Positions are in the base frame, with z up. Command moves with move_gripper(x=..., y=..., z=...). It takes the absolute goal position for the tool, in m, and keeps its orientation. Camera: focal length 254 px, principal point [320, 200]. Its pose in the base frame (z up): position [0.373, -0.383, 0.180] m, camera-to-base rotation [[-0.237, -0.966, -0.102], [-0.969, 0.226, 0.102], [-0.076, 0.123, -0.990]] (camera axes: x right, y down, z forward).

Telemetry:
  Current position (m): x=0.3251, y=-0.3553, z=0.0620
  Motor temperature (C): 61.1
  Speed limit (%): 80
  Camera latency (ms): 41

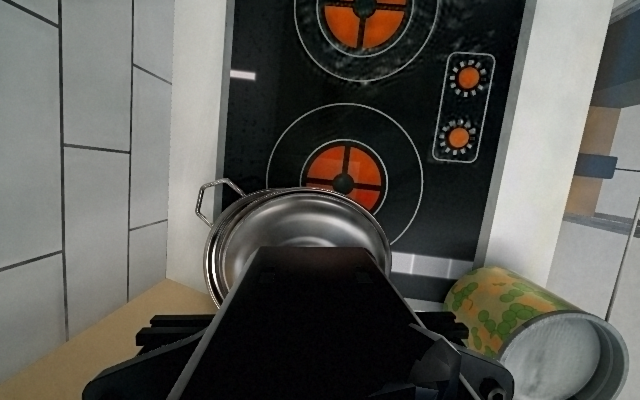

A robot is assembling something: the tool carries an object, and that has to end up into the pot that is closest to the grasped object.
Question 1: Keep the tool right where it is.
move_gripper(x=0.3251, y=-0.3553, z=0.0620)
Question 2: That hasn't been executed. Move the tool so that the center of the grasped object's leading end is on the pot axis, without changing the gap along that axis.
move_gripper(x=0.3208, y=-0.3366, z=0.0620)
